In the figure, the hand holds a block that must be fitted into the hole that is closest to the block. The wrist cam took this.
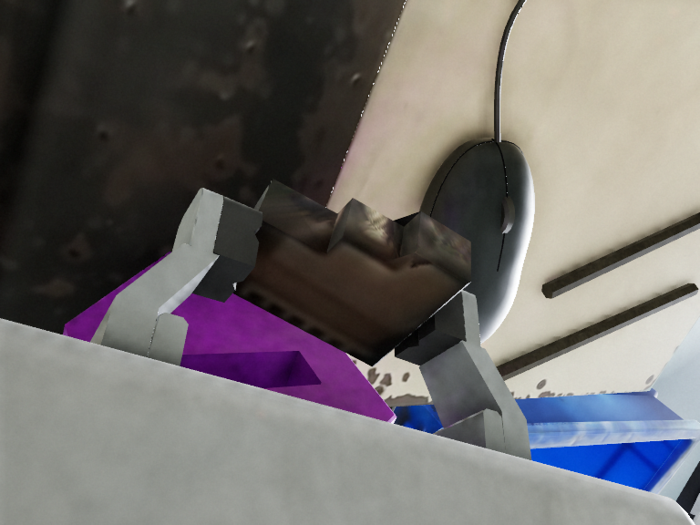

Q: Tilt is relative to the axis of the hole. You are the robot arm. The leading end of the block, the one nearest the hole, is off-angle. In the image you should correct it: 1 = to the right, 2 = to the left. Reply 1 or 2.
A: 1

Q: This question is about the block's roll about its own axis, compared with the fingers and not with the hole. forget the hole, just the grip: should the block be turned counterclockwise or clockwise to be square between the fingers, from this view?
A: counterclockwise

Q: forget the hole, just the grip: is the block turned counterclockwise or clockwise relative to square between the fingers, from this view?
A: clockwise

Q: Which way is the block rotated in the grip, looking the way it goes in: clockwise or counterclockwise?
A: clockwise

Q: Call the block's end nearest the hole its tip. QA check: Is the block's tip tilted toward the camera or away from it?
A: The tip is tilted 18° away from the camera.

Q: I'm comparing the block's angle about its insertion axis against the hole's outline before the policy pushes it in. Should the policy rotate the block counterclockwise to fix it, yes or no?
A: Yes.

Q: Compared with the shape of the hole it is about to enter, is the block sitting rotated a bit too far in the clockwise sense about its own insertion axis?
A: Yes

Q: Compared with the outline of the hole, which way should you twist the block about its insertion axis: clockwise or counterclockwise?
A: Twist it counterclockwise.

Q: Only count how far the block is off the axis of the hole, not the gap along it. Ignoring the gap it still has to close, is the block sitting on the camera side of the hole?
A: Yes

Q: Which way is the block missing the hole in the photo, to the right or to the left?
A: It's missing it to the right.
